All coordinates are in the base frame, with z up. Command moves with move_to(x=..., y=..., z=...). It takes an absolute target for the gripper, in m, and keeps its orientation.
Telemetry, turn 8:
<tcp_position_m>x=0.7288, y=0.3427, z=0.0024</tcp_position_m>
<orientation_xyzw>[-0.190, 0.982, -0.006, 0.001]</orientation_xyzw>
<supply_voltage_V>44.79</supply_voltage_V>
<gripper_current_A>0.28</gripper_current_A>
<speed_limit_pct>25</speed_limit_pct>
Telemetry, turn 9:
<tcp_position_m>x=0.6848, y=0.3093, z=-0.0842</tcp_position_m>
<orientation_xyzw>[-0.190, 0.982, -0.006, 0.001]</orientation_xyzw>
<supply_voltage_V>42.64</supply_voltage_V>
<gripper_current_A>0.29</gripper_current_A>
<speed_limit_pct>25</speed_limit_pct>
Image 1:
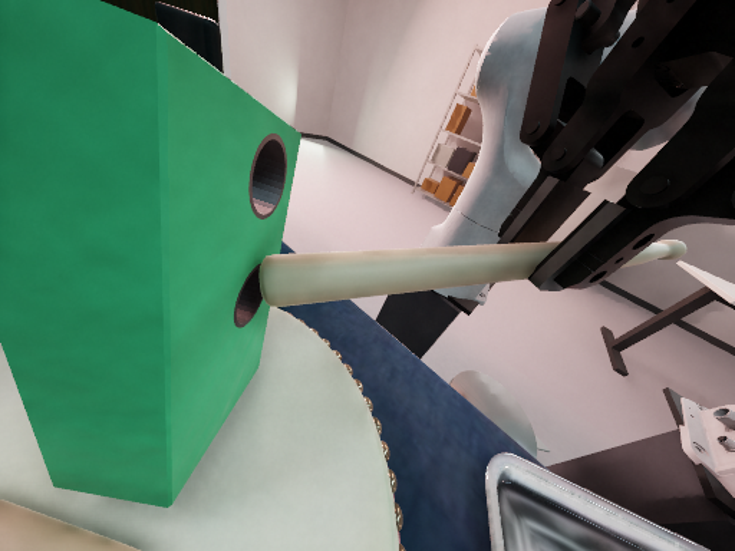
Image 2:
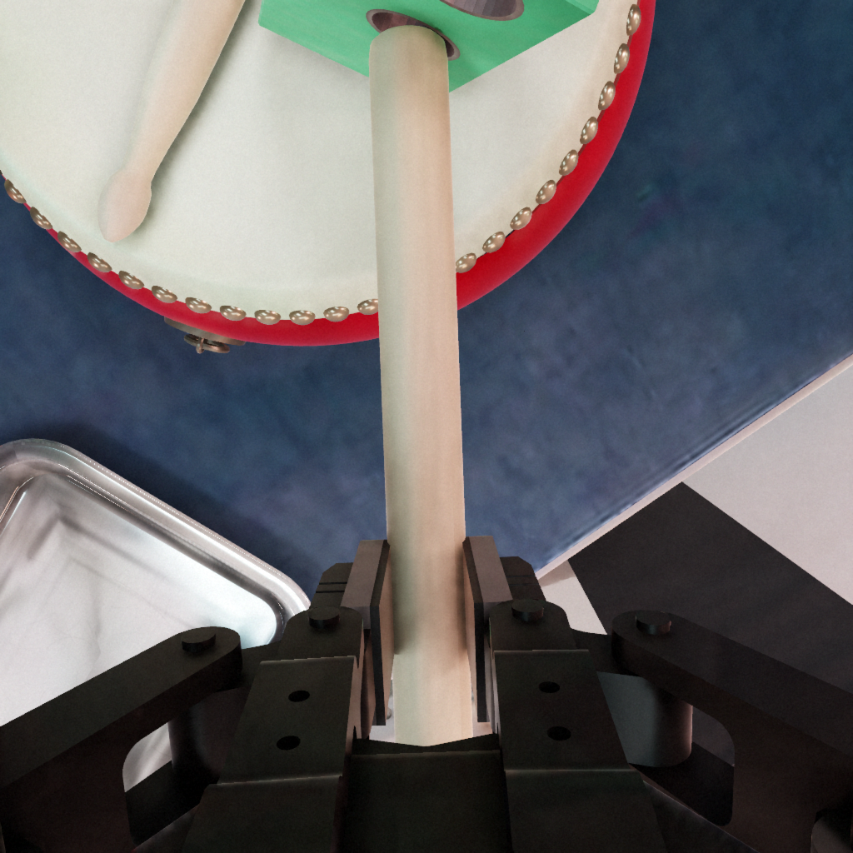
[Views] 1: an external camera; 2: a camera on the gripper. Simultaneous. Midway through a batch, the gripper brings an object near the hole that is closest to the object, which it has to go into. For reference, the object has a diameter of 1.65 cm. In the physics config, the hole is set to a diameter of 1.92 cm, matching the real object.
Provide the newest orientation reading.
[-0.190, 0.982, -0.006, 0.001]
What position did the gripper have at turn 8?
x=0.7288, y=0.3427, z=0.0024
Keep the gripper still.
move_to(x=0.6848, y=0.3093, z=-0.0842)
